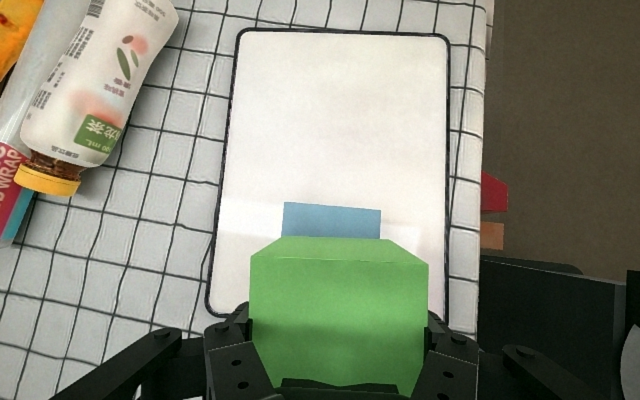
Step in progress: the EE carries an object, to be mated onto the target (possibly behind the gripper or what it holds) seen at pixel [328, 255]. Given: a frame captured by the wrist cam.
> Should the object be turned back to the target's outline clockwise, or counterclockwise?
clockwise

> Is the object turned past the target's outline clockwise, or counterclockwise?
counterclockwise

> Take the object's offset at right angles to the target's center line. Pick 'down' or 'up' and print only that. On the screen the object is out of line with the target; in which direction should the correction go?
up

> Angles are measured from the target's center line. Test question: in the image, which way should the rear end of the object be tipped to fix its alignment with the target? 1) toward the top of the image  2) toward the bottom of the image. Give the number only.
1

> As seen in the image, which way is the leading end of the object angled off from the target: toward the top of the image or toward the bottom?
top

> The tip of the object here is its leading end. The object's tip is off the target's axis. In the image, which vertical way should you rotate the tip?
Down

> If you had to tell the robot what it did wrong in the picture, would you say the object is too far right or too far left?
I'd say it's too far right.
